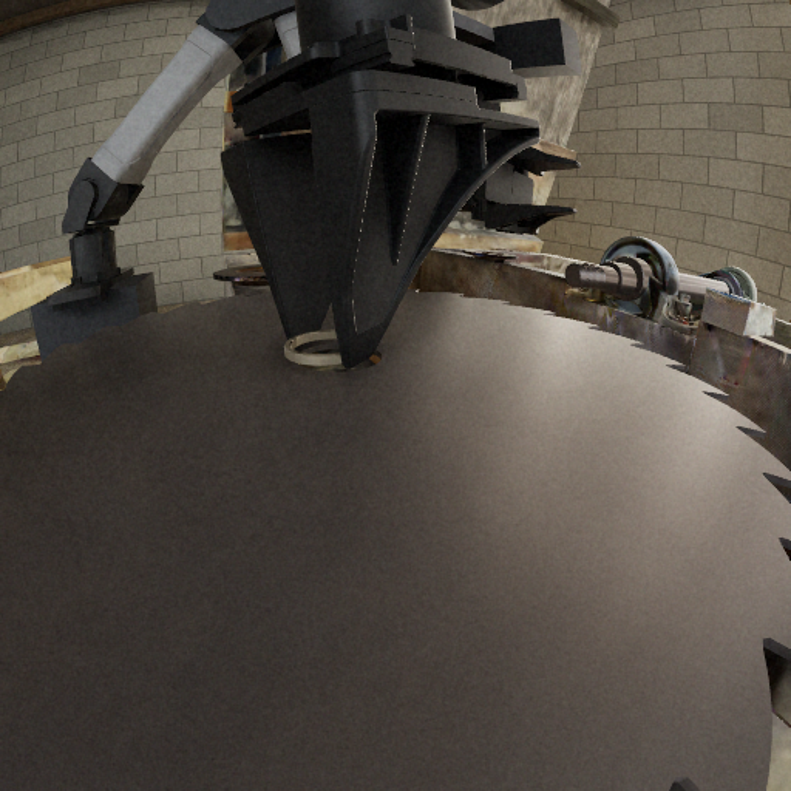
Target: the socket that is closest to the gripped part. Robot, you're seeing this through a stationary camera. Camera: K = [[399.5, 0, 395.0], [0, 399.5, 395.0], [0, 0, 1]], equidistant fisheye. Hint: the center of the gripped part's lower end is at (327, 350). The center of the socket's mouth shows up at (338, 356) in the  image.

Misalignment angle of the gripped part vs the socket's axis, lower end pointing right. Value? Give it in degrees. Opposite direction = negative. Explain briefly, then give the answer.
Lower end at (327, 350)
10 mm back along its center line: (325, 323)
If it were straight, that would be at (326, 323)
The difference has a component of 0.8 px left
At about 2.88 px/mm, that's 0.8 / 2.88 = 0.3 mm
Its tail end leans asin(0.3 / 10) = 2° that way, so its lower end points right
=> 2

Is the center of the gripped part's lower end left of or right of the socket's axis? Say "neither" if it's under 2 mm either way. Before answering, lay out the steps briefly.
Lower end at (327, 350), socket at (338, 356)
Gap along the axis ≈ 1.7 mm
Pushed straight in, it lands at (327, 354)
Its miss has a component of 11.1 px left
Scale that way ≈ 2.82 px/mm
Offset = 11.1 / 2.82 = 3.9 mm
=> left

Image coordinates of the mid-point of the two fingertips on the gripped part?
(329, 350)

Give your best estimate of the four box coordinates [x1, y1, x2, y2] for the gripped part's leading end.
[285, 337, 370, 365]

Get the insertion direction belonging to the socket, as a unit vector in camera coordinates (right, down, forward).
[-0.03, 0.91, 0.42]

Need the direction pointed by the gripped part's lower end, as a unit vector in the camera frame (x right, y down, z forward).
[-0.01, 0.90, 0.43]

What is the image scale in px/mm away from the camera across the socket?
0.9

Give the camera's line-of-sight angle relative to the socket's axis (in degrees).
71

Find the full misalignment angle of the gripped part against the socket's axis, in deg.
2
